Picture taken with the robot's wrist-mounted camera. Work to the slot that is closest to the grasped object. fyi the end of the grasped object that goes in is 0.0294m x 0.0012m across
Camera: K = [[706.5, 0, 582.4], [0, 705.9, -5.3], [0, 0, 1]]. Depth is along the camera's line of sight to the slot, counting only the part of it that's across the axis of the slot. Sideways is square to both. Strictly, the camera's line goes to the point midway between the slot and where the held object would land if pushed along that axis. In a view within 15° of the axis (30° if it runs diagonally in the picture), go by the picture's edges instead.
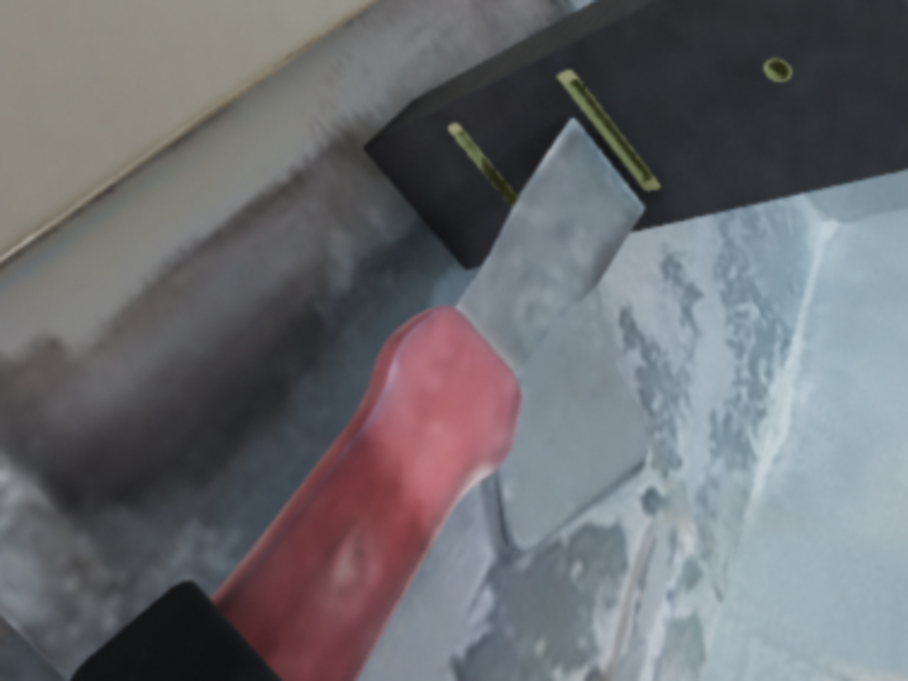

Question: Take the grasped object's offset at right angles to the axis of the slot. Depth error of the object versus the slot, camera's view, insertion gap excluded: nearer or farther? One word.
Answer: farther
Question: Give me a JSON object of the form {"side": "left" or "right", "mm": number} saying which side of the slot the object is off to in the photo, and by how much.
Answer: {"side": "right", "mm": 4.0}
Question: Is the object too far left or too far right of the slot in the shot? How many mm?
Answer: Right, 4.0 mm
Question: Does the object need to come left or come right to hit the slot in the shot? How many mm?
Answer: Left, 4.0 mm
